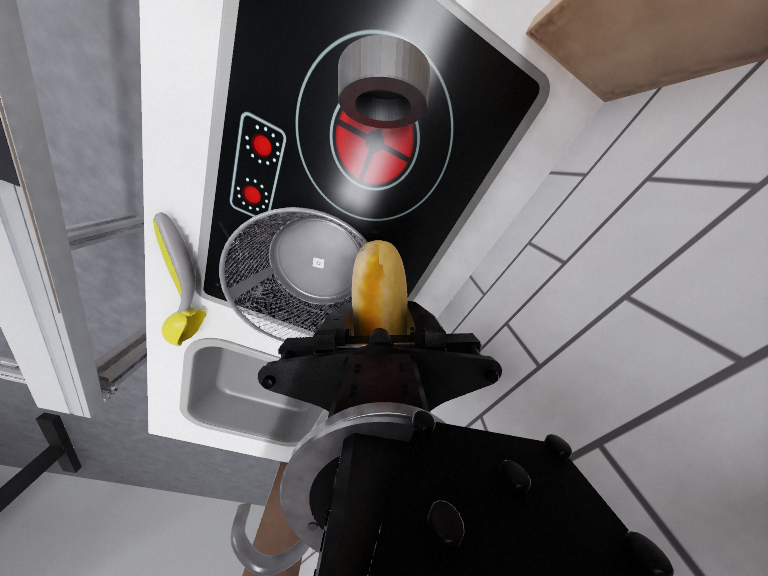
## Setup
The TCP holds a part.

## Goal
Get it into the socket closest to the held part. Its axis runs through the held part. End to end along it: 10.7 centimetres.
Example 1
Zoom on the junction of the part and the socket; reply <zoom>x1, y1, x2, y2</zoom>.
<zoom>210, 0, 550, 340</zoom>
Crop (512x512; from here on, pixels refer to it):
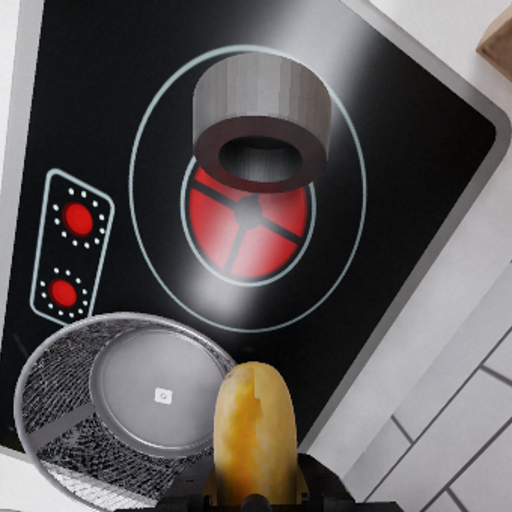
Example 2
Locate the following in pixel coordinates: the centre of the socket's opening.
[260, 161]
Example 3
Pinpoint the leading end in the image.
[252, 361]
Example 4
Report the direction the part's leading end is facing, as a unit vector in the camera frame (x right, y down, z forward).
[-0.03, -0.98, -0.21]
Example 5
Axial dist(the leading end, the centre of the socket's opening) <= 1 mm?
no
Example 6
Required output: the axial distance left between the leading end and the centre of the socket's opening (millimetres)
68.4 mm
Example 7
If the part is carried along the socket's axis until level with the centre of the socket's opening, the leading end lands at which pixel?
[260, 174]
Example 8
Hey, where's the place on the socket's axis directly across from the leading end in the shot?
[252, 361]
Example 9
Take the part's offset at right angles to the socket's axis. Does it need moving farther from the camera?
No.
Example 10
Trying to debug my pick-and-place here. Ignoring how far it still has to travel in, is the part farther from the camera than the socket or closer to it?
Farther
